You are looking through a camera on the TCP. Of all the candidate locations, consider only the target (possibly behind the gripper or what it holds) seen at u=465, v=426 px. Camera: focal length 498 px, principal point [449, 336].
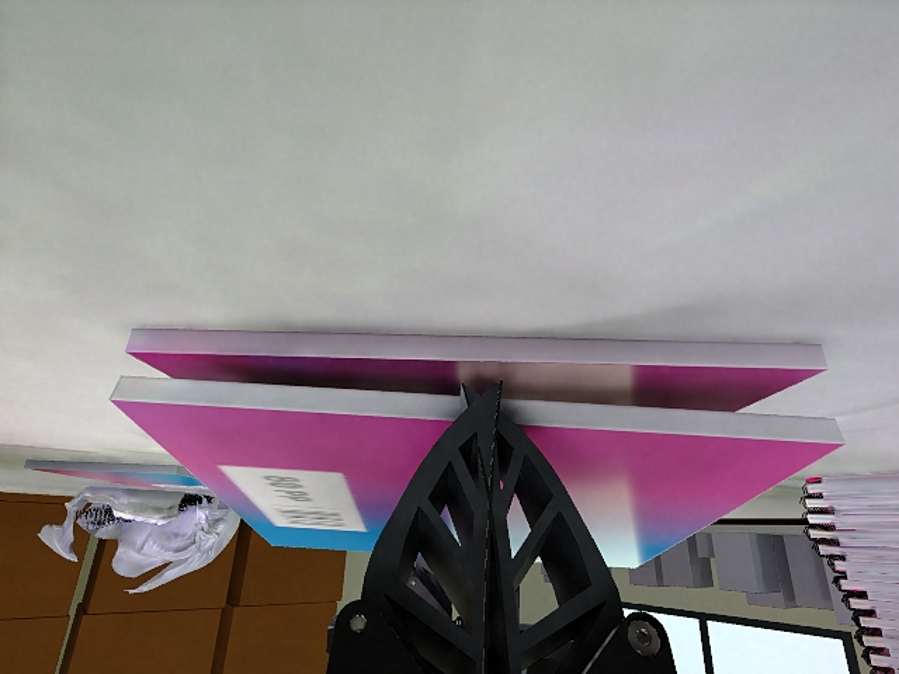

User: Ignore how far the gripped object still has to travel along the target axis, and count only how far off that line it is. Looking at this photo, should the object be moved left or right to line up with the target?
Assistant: It should be moved right.
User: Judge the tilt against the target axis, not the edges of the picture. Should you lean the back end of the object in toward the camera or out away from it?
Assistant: away
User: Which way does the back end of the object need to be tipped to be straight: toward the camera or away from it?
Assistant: The back end needs to be tipped away from the camera.
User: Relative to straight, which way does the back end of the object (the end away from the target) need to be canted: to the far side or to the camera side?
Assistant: Far side
